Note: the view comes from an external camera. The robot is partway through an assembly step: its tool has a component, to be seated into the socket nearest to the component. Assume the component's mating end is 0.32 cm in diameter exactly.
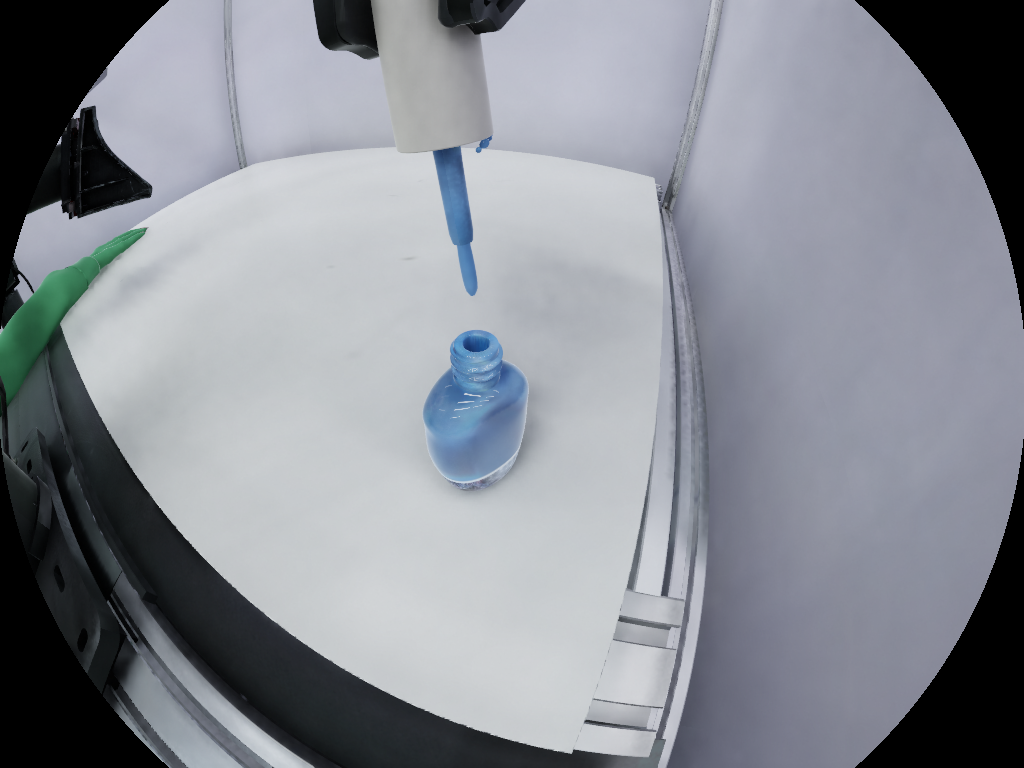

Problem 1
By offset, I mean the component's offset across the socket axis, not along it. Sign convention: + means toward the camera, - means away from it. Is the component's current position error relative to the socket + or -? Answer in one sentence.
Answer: The error is -.
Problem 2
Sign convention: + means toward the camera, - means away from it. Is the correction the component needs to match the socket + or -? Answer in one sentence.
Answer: The correction is +.
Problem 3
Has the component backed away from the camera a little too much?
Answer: Yes
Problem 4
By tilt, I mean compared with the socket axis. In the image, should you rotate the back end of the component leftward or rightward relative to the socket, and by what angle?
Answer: Rightward, 8°
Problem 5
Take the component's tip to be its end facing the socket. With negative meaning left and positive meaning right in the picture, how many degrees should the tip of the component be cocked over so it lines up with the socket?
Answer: -8°
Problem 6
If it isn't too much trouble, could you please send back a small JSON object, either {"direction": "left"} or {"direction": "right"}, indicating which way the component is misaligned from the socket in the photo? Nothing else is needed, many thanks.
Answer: {"direction": "left"}
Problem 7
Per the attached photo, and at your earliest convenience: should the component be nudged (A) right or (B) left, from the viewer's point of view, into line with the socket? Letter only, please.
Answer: A
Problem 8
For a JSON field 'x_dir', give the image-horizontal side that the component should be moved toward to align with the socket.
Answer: right
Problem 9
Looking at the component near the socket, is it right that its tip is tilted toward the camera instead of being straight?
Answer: No
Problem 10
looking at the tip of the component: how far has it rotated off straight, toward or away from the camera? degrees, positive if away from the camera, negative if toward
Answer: +4°
